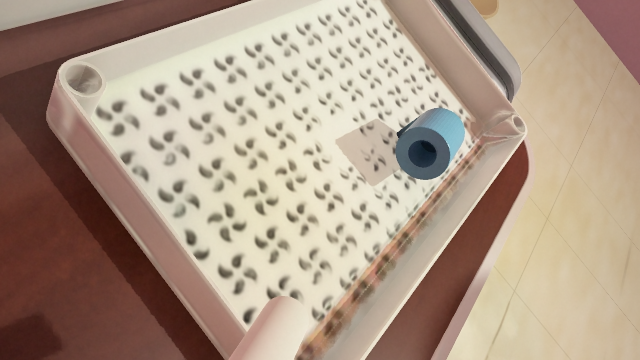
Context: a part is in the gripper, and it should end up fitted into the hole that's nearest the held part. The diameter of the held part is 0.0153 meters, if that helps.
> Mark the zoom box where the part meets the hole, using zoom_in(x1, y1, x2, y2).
zoom_in(150, 10, 500, 360)
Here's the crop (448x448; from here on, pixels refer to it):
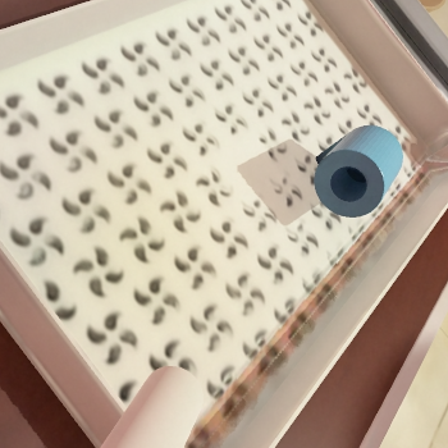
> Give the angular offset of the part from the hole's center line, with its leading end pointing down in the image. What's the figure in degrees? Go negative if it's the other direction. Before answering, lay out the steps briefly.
Leading end at (173, 394)
20 mm back along its center line: (150, 435)
If it were straight, that would be at (131, 446)
The difference has a component of 13.7 px up in the image
At about 3.57 px/mm, that's 13.7 / 3.57 = 3.8 mm
Its tail end leans asin(3.8 / 20) = 11° that way, so its leading end points down in the image
Answer: 11
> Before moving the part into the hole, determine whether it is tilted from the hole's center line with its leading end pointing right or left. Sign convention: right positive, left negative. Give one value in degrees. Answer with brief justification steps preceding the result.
Leading end at (173, 394)
20 mm back along its center line: (150, 435)
If it were straight, that would be at (131, 446)
The difference has a component of 18.3 px right
At about 4.12 px/mm, that's 18.3 / 4.12 = 4.4 mm
Its tail end leans asin(4.4 / 20) = 13° that way, so its leading end points left
Answer: -13
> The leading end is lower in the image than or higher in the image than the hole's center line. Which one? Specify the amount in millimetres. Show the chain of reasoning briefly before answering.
Leading end at (173, 394), hole at (348, 184)
Gap along the axis ≈ 176.1 mm
Pushed straight in, it lands at (348, 178)
Its miss has a component of 6.1 px up in the image
Scale that way ≈ 2.02 px/mm
Offset = 6.1 / 2.02 = 3.0 mm
Answer: higher, 3.0 mm
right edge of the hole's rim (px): (366, 187)
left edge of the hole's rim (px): (330, 181)
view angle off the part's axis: 30 deg
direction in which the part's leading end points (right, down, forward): [0.19, -0.20, 0.96]
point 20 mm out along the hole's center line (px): (337, 198)
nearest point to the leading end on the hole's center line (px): (175, 405)
